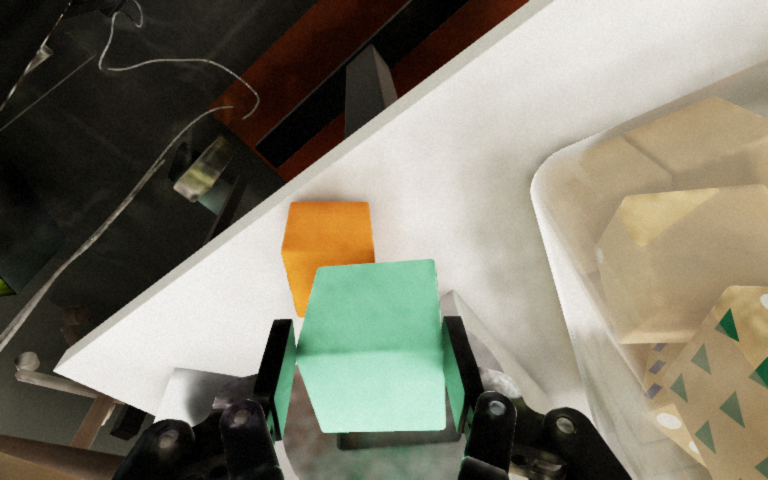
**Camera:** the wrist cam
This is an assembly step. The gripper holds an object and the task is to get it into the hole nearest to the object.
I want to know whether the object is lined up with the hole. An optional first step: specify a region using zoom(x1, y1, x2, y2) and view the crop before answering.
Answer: zoom(200, 180, 500, 480)
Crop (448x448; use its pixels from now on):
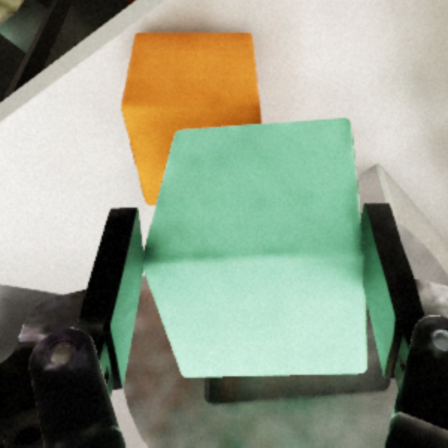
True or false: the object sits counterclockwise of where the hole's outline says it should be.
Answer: False.
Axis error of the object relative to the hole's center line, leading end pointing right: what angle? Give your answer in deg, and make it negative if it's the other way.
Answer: 4
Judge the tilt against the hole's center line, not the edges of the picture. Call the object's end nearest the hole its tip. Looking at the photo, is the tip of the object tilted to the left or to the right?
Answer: To the right.
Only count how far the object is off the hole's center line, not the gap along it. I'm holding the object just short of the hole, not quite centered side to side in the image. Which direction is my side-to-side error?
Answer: Leftward.
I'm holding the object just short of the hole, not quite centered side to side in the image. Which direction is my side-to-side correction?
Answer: Rightward.
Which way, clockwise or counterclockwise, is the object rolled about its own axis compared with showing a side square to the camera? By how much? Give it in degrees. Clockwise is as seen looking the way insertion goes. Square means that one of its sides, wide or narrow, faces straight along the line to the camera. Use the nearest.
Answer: 14 deg clockwise
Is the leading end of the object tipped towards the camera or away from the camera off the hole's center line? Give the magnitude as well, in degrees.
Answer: 1 deg towards
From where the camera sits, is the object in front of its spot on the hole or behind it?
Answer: in front
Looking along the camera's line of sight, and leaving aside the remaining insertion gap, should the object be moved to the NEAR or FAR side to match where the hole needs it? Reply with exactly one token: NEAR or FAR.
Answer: FAR
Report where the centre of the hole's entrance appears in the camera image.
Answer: [291, 317]
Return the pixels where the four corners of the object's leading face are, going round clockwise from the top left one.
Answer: [205, 242], [355, 235], [366, 375], [181, 379]
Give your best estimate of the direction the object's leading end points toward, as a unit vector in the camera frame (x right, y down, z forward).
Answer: [0.14, 0.79, 0.60]
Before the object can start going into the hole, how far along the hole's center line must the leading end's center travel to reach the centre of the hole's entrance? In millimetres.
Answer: 19.3 mm
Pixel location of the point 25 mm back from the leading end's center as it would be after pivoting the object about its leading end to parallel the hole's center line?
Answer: [271, 257]
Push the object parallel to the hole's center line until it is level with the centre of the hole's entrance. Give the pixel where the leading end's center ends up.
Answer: [279, 331]
